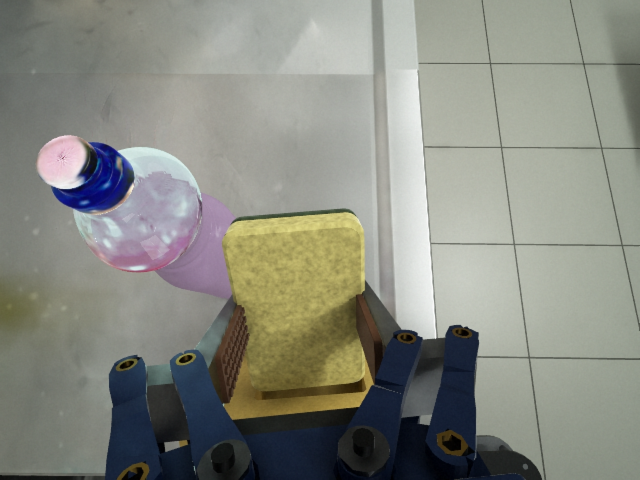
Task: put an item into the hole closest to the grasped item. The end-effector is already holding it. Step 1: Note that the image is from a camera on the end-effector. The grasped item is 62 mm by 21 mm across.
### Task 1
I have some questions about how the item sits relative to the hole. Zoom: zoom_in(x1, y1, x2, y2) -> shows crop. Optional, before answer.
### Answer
zoom_in(180, 190, 470, 480)
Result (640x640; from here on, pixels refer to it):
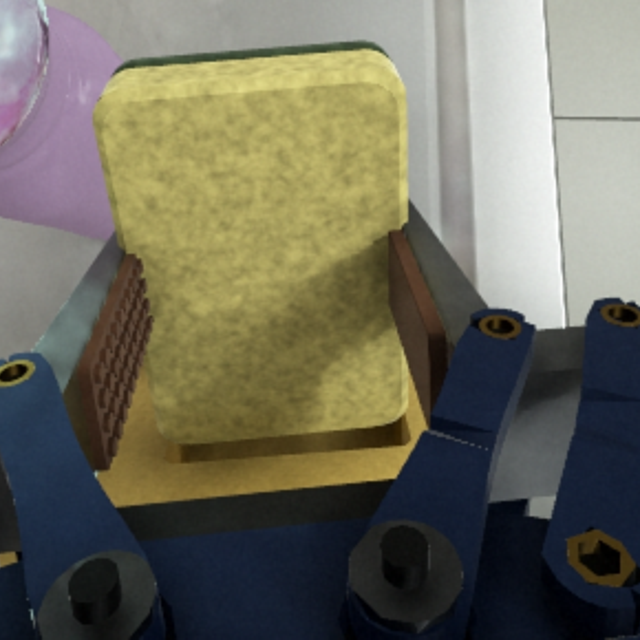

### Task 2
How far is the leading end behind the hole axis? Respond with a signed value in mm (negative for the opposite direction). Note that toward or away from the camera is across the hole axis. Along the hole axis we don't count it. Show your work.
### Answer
Leading end at (284, 407), hole at (288, 425)
Gap along the axis ≈ 7.3 mm
Pushed straight in, it lands at (286, 431)
Its miss has a component of 5.4 px toward the viewer
Scale that way ≈ 2.48 px/mm
Offset = 5.4 / 2.48 = 2.2 mm
Final answer: -2.2

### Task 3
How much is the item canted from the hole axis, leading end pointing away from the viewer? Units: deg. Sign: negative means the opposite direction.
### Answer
12

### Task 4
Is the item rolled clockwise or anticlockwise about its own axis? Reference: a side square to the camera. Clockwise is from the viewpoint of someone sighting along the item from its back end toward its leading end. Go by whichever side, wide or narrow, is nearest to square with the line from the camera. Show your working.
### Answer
Across its leading end, its midline runs from (176, 417) to (392, 396)
Square to the camera, that would run from (175, 422) to (390, 392)
So it's rolled about 3° clockwise
Final answer: Clockwise

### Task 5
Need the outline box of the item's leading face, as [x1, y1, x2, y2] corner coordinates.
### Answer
[171, 368, 399, 450]

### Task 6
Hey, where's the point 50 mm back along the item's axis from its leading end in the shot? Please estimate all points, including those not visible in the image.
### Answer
(268, 249)

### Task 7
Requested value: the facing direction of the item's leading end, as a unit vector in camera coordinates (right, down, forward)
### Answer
[0.06, 0.91, 0.41]

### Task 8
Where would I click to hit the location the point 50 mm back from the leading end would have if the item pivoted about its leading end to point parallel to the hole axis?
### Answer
(269, 227)

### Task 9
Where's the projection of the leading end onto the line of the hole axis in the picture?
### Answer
(286, 401)

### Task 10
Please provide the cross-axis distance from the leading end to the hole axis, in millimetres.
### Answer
2.2 mm
